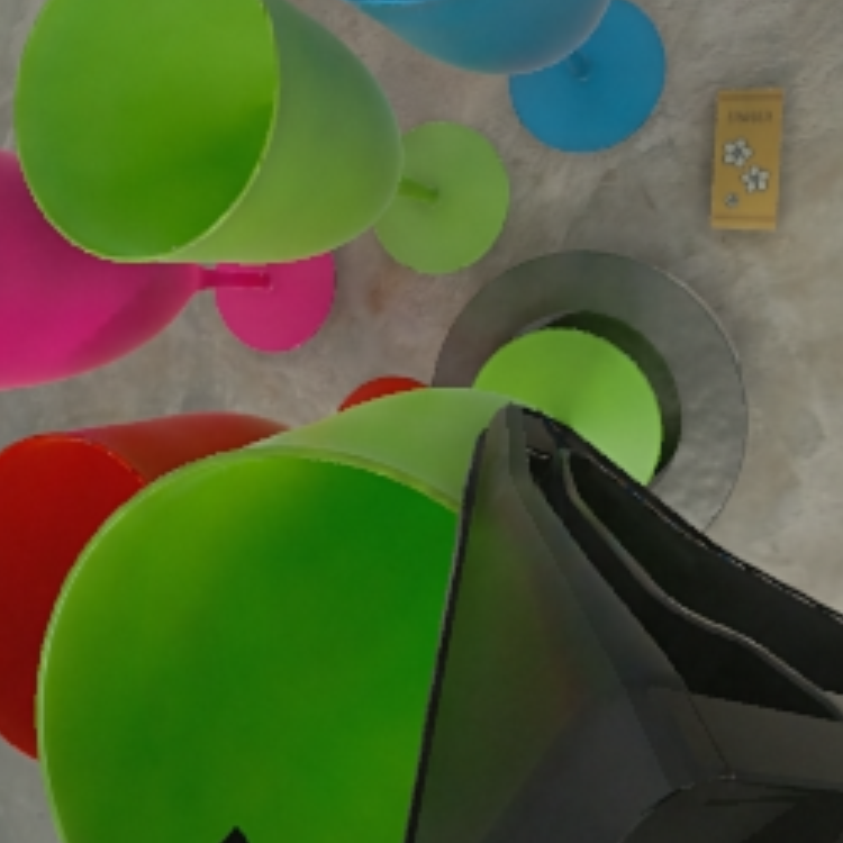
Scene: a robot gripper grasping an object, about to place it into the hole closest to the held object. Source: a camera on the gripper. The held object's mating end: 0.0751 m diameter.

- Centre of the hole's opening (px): [578, 413]
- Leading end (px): [561, 427]
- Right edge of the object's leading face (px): [661, 431]
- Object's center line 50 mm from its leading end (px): [528, 471]
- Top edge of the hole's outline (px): [578, 310]
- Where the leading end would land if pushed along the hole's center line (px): [570, 421]
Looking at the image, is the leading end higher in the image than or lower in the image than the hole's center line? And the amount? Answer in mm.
Lower, 3.3 mm
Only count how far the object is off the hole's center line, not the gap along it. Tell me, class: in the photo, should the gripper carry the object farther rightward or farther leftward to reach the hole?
It should carry it farther rightward.
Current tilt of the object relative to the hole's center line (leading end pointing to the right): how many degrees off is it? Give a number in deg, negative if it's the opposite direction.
-4
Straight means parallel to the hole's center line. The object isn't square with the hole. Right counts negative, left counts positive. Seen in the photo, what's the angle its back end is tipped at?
-4°
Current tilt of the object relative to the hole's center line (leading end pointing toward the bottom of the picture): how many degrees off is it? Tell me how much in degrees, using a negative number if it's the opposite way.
-4
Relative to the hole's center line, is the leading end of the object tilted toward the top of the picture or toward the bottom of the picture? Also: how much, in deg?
Up, 4 deg
